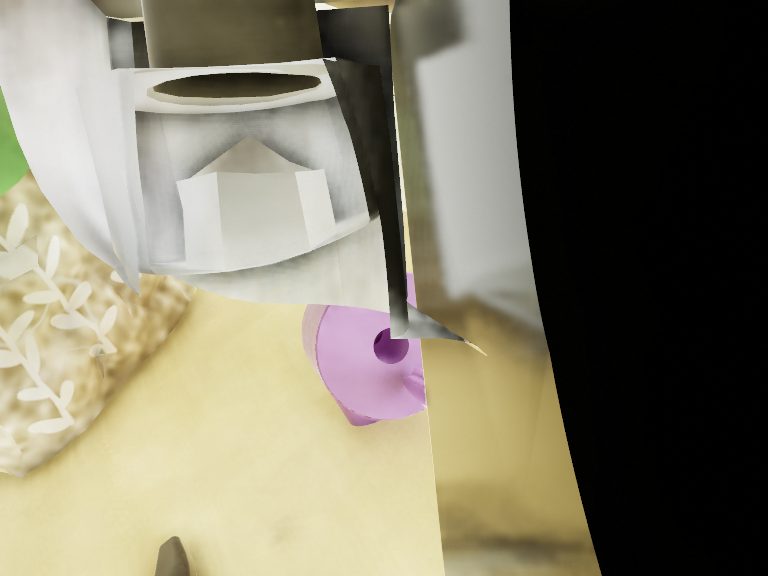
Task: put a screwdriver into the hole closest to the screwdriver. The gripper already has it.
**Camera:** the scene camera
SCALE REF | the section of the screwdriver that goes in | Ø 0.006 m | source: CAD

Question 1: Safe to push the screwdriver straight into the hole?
No. Tilt the screwdriver's tail end 6° to the right and 5° toward the bottom of the picture, pivoting on its leading end. Shift the screwdriver 4 mm to the left and 7 mm toward the top of the picture. Then push it straight in.

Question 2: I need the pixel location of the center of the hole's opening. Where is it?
(391,345)

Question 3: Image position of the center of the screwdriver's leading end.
(412,379)

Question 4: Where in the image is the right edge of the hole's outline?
(409,345)

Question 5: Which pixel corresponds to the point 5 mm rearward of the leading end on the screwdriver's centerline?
(416,381)

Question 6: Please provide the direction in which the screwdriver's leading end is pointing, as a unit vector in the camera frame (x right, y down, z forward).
[-0.12, 0.02, 0.99]

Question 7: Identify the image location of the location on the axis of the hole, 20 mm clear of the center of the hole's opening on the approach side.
(415,360)

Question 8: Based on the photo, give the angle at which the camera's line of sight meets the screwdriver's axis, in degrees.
12°

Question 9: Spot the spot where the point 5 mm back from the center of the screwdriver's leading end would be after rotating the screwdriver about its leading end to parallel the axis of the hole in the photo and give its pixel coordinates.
(419,383)

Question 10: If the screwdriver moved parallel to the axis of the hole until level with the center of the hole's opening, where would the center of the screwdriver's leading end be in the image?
(410,377)
